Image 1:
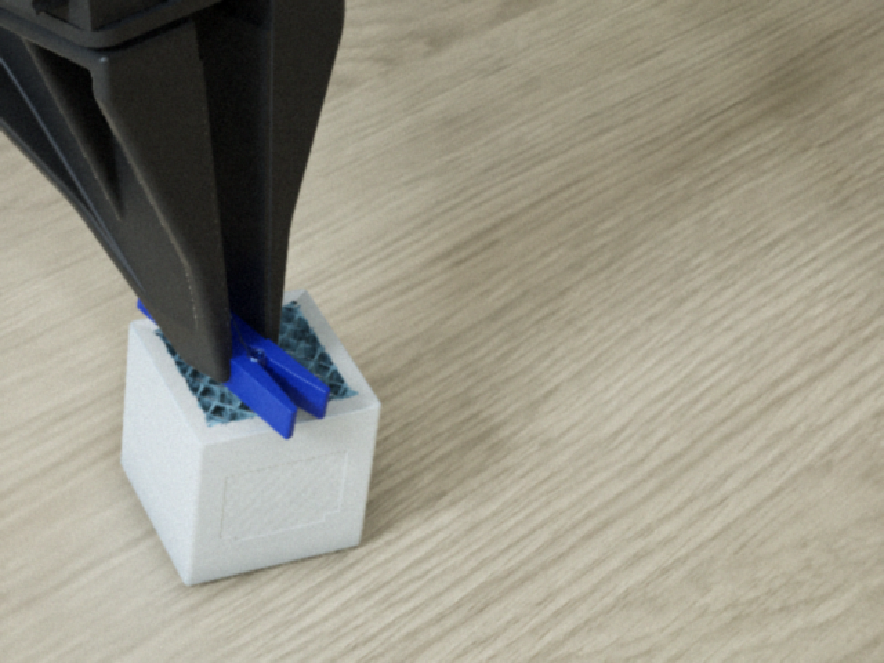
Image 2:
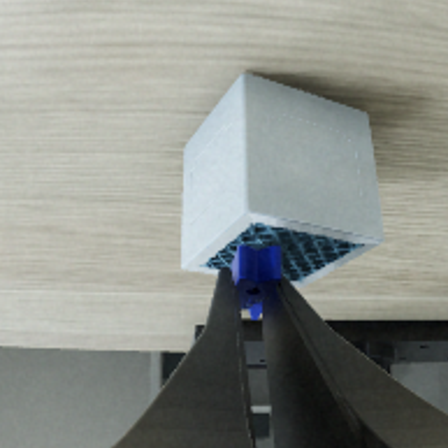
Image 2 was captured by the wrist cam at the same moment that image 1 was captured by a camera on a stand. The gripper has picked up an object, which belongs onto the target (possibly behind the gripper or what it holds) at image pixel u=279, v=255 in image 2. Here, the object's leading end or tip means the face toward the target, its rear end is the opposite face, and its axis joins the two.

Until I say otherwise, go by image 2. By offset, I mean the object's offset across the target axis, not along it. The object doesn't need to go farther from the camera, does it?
Yes, it does.

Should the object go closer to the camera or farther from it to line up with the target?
Farther

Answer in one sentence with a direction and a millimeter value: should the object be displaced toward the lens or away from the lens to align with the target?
It should be displaced 0.8 mm away from the lens.

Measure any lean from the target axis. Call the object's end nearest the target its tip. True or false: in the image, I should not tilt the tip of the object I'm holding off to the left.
False

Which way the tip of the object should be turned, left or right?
It should be turned to the left.

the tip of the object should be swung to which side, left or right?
left

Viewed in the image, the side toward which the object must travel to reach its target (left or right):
Right

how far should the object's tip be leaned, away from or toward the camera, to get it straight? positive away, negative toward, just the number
+4°

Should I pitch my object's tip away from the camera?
Yes.
